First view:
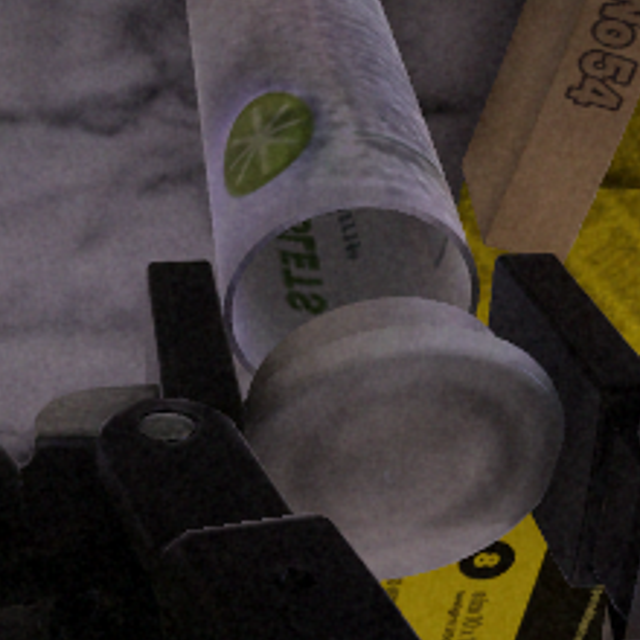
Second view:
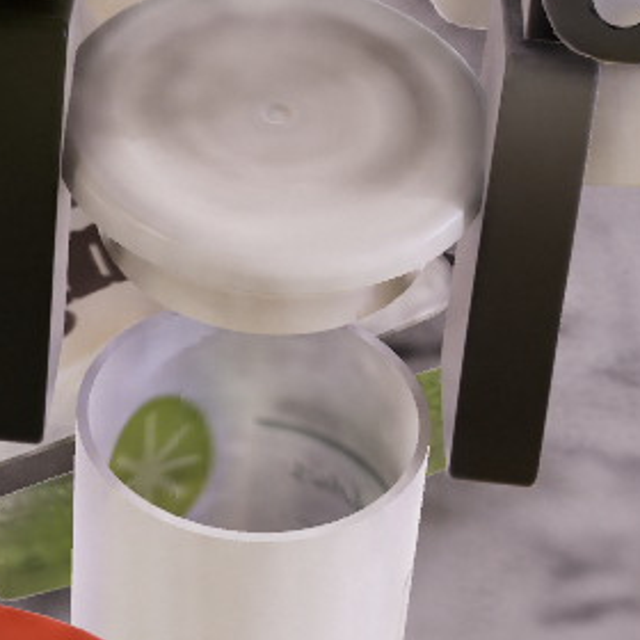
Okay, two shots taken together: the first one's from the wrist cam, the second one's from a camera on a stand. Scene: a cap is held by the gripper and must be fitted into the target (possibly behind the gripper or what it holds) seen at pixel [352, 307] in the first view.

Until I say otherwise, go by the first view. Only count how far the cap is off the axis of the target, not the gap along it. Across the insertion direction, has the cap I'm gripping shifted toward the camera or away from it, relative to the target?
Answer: It has shifted toward the camera.
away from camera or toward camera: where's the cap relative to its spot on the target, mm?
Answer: toward camera, 3.4 mm
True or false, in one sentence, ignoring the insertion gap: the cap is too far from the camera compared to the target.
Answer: False, it is not too far from the camera.
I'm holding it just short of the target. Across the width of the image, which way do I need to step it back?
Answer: To the left.
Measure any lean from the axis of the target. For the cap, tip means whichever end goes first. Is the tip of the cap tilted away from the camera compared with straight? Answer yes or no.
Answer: no
